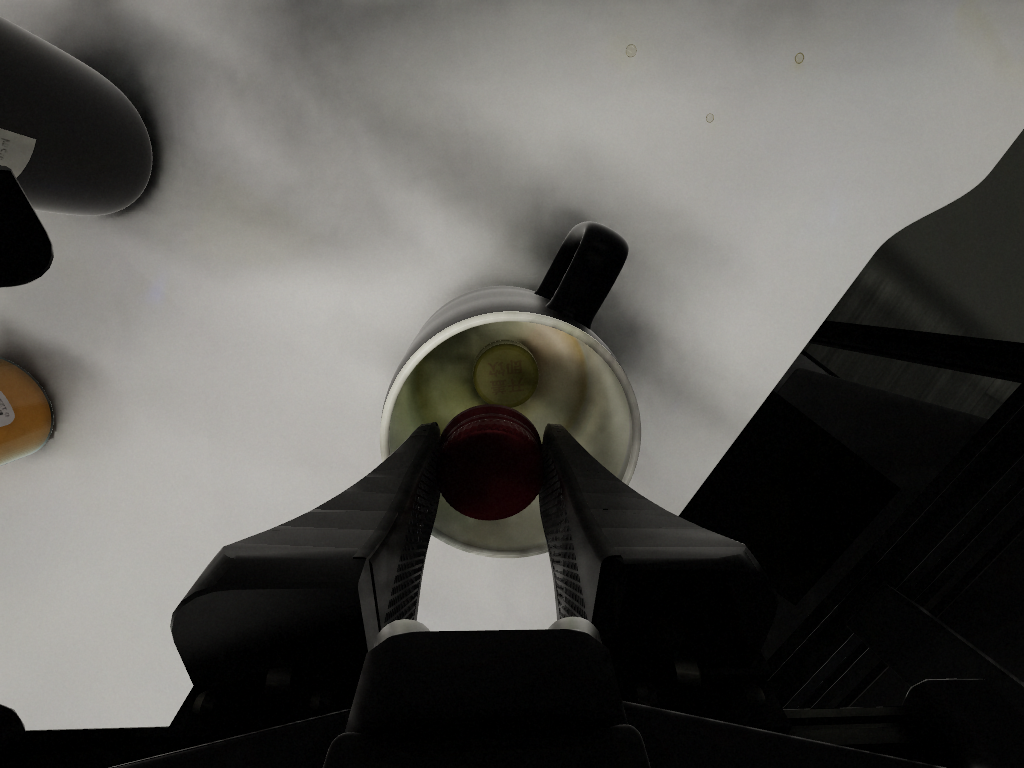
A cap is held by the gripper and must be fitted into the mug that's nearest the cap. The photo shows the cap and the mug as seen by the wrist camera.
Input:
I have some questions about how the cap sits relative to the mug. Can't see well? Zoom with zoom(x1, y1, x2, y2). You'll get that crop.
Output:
zoom(250, 130, 740, 620)
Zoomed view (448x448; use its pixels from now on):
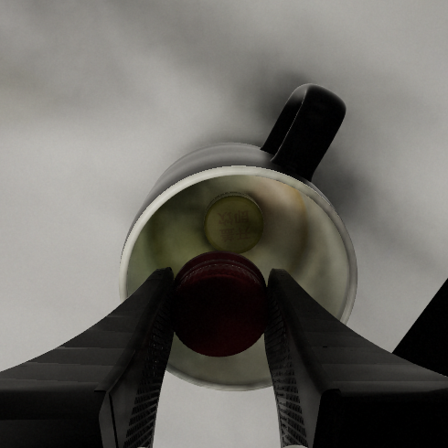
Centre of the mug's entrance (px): [240, 288]
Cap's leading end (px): [219, 294]
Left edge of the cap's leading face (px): [172, 299]
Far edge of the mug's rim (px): [248, 385]
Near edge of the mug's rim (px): [231, 174]
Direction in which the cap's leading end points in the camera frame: [-0.06, -0.32, 0.95]
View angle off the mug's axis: 23°
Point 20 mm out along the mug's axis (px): [245, 315]
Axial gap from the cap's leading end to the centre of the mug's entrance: 5 mm
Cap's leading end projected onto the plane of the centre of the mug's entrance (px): [219, 288]
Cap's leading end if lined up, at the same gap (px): [241, 294]
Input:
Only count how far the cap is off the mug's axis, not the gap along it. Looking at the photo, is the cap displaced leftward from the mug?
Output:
Yes
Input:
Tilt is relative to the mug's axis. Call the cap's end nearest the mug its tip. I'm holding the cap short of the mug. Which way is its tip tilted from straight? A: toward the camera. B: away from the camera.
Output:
A
